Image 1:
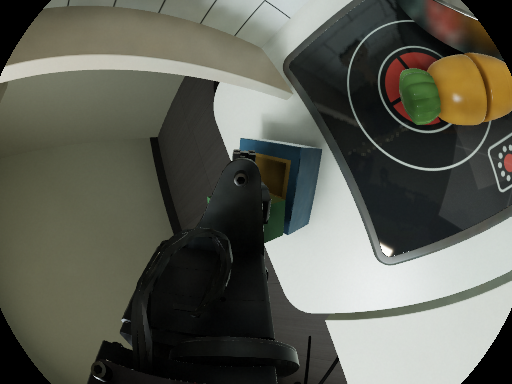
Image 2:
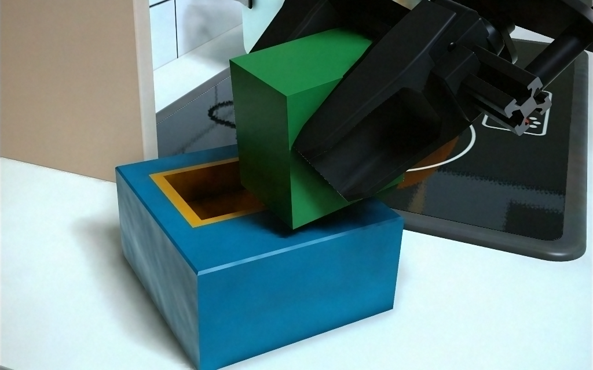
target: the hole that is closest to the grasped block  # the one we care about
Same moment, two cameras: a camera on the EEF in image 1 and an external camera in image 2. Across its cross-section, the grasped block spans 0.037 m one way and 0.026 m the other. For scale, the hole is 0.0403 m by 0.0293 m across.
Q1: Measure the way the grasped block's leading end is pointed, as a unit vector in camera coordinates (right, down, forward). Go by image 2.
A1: [0.04, 0.83, 0.56]
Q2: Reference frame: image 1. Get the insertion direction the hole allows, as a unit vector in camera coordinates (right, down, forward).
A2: [0.71, -0.15, 0.69]
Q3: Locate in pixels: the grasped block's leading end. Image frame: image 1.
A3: [266, 210]
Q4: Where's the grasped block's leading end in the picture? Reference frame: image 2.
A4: [322, 182]
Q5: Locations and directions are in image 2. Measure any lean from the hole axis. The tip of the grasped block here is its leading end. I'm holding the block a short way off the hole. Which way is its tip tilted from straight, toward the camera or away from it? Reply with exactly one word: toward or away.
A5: away
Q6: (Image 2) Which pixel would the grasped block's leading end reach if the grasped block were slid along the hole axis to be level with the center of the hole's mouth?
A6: [320, 204]
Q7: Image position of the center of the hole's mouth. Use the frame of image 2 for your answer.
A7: [245, 183]
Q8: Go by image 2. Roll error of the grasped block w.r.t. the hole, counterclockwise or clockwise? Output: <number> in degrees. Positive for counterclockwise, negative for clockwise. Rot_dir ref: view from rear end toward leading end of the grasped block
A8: +4
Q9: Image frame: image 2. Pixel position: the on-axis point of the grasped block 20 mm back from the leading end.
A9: [320, 119]
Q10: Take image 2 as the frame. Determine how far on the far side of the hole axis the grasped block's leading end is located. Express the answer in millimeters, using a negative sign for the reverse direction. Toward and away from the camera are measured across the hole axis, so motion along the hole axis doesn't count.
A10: -11.8
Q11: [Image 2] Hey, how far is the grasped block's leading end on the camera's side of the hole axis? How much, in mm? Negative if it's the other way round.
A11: +11.8
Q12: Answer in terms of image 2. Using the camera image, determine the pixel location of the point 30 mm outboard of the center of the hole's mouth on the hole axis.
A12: [245, 87]
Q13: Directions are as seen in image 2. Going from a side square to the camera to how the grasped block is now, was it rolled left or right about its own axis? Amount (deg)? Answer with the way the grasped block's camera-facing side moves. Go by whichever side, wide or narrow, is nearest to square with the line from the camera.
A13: 35 degrees right
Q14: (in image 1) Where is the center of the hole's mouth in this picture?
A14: [262, 176]
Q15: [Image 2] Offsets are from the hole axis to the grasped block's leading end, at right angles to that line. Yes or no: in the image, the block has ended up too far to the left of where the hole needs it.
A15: No
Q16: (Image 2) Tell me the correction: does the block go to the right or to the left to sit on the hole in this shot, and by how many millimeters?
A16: To the left, 22.1 millimeters
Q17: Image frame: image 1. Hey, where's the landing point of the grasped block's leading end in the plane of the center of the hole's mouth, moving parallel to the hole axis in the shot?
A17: [272, 208]
